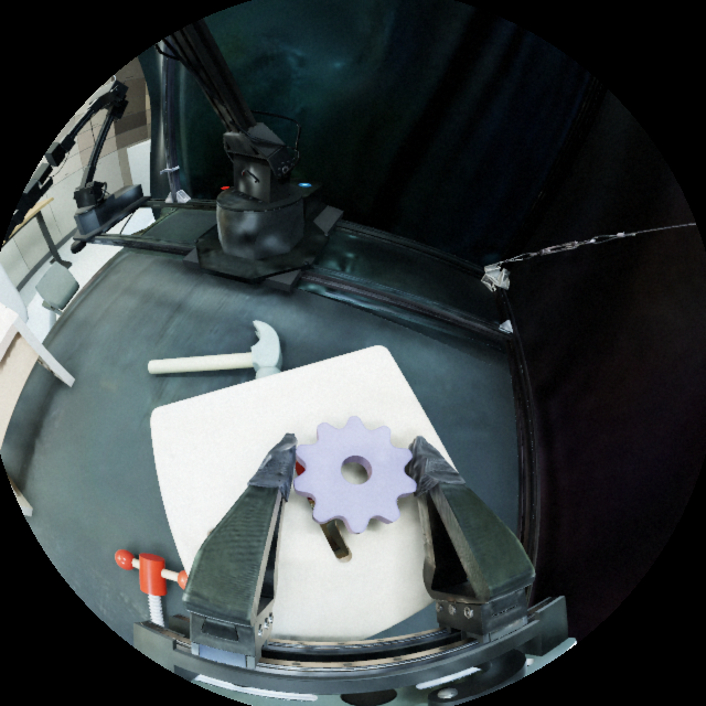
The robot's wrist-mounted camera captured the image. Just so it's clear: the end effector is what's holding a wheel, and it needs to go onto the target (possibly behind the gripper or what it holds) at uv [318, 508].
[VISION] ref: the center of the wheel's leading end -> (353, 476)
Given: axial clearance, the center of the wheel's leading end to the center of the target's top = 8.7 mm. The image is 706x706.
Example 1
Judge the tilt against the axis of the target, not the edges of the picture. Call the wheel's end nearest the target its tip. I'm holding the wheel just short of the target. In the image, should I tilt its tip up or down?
Up
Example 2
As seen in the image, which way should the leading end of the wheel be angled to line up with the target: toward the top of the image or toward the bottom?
top
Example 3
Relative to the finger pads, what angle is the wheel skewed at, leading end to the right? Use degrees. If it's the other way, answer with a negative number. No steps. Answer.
-0.7
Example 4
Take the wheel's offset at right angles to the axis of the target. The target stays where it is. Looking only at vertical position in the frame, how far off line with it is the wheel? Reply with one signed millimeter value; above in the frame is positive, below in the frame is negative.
+15 mm
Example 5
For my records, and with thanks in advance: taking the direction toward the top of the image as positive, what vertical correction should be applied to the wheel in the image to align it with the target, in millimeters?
-15 mm
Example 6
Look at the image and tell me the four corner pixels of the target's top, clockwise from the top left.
(148, 408), (384, 342), (499, 551), (242, 672)
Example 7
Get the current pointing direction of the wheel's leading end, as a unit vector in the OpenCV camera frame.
[-0.15, 0.71, 0.69]
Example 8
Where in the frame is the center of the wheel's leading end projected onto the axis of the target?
(320, 508)
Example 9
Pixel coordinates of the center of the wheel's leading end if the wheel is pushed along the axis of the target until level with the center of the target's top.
(350, 478)
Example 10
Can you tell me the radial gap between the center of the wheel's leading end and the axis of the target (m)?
0.021
